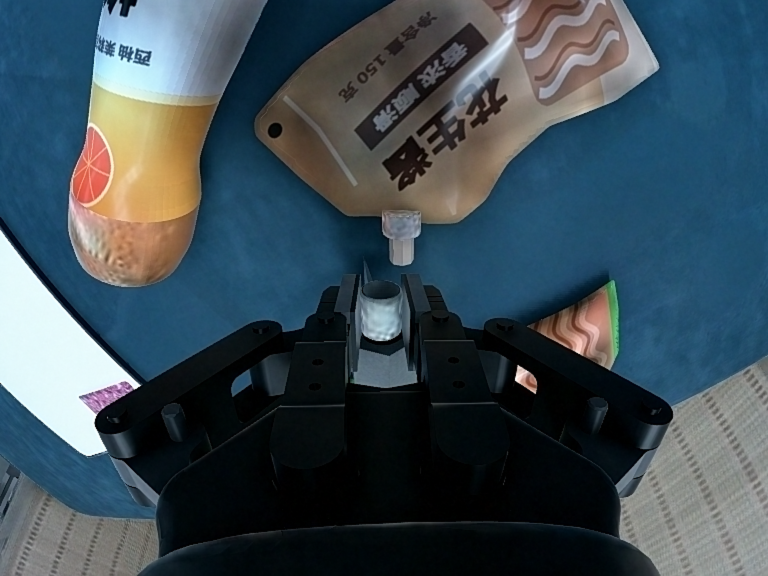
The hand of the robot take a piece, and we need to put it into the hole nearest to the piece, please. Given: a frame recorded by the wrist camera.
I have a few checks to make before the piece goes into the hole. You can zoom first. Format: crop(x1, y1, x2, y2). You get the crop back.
crop(320, 240, 440, 360)
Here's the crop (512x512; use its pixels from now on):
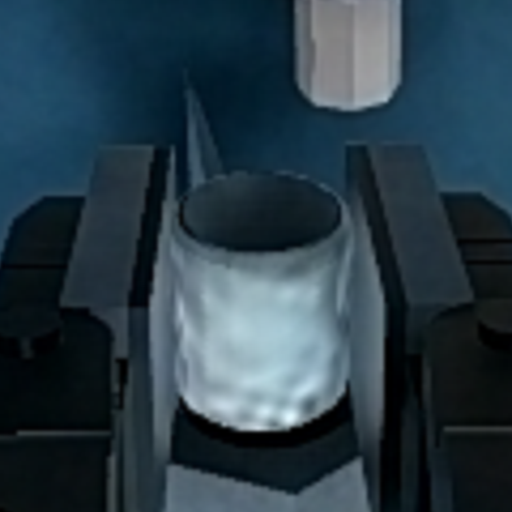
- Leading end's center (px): (261, 384)
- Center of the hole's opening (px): (267, 384)
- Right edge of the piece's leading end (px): (348, 383)
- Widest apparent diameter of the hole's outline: 191 px
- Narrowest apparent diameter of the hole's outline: 123 px
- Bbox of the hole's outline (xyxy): [171, 325, 362, 449]
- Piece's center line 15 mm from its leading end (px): (260, 251)
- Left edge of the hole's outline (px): (171, 386)
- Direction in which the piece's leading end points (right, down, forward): [0.00, 0.85, 0.52]
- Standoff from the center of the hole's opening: 5.1 mm
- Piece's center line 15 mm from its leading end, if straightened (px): (258, 255)
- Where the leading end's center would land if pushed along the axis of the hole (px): (262, 424)

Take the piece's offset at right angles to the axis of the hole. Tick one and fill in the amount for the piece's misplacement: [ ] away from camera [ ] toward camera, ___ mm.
Toward camera, 5.9 mm

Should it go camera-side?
No.

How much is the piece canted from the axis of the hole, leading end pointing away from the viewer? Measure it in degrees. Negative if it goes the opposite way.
-3
